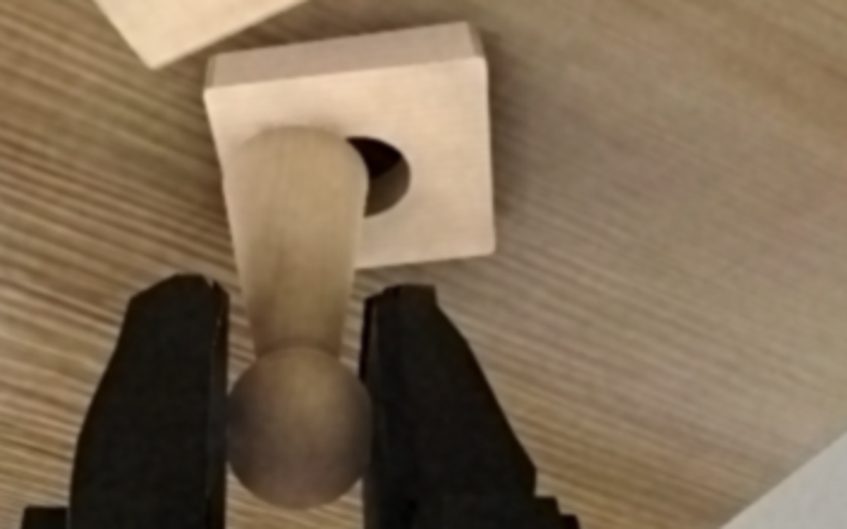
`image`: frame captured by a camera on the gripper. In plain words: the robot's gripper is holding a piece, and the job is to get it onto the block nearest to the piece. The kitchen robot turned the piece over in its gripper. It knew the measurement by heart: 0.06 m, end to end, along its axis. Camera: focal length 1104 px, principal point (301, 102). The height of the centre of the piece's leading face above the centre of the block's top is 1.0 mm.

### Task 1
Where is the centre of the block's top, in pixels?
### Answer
(358, 177)
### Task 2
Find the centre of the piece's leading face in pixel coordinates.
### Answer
(295, 181)
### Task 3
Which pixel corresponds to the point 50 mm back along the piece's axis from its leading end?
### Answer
(298, 427)
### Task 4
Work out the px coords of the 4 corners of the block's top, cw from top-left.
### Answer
(200, 88), (486, 54), (498, 255), (248, 281)
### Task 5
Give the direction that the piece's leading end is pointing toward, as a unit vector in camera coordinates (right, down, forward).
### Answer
[-0.01, -0.59, 0.81]
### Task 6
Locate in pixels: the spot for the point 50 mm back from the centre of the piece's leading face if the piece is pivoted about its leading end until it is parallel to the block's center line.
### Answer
(291, 428)
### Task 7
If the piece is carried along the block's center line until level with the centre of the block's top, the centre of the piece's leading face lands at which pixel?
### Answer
(295, 177)
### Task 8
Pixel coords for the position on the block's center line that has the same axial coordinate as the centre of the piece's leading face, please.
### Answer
(358, 180)
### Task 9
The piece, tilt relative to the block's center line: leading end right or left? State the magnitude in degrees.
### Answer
left, 1°
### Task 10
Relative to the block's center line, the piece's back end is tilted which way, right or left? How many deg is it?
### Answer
right, 1°
